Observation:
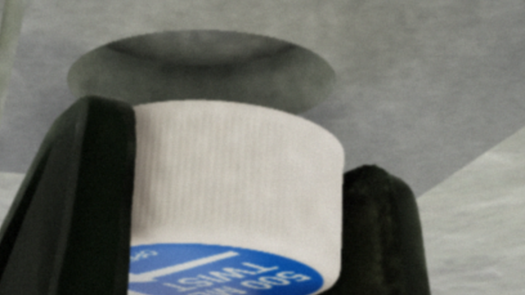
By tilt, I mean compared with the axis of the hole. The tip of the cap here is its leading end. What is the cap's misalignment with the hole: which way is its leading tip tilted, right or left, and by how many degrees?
Right, 3.3 degrees
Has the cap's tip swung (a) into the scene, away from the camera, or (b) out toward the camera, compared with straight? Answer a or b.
a
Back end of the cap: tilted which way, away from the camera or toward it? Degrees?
Toward the camera, 2.2°
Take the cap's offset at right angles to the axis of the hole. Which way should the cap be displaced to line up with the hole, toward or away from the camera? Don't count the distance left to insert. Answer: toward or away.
toward
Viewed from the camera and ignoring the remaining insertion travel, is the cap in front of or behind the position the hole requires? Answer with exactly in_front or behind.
behind
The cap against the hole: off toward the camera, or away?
away
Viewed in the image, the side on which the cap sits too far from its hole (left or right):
Right
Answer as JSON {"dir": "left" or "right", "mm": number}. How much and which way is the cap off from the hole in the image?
{"dir": "right", "mm": 1.5}
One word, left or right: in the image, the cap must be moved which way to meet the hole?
left
